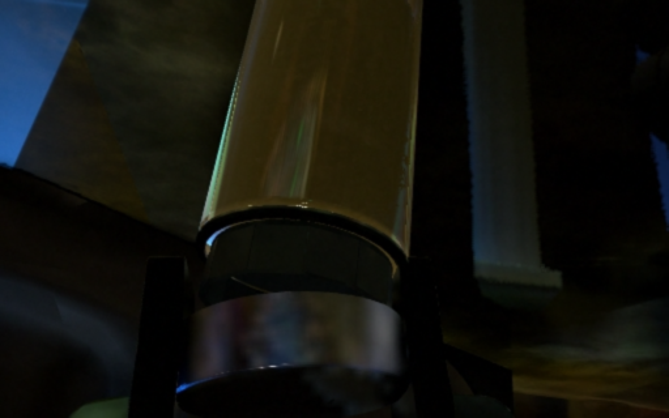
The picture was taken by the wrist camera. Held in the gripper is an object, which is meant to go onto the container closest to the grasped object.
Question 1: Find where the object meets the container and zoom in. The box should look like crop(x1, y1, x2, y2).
crop(100, 28, 490, 418)
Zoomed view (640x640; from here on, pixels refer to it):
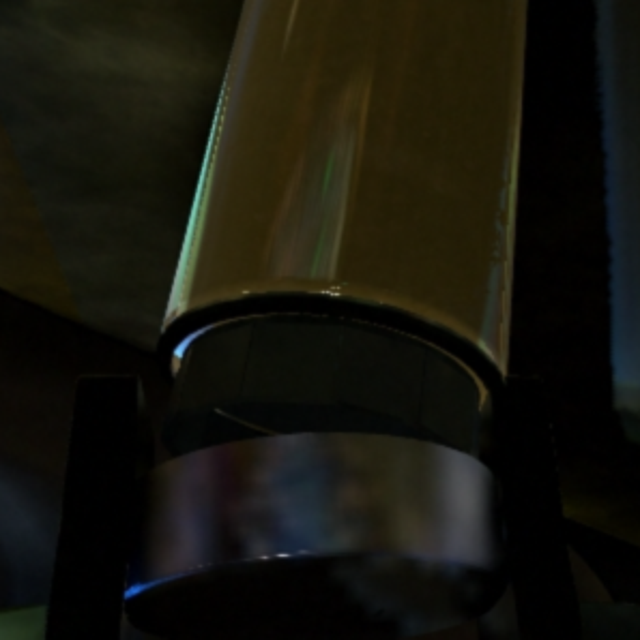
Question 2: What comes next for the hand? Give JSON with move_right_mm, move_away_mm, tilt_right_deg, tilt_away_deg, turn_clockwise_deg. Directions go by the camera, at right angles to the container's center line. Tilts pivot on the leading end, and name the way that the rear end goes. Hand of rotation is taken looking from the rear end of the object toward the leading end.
{"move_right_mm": 0.0, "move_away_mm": -1.9, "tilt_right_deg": -10, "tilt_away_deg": 0, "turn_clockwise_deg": 0}
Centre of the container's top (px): (319, 464)
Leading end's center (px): (313, 502)
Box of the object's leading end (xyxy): [123, 431, 497, 554]
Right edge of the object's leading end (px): (493, 497)
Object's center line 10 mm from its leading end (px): (316, 587)
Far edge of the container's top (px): (311, 513)
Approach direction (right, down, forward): [0.11, -0.86, 0.51]
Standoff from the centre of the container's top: 4 mm
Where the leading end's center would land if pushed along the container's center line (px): (318, 469)
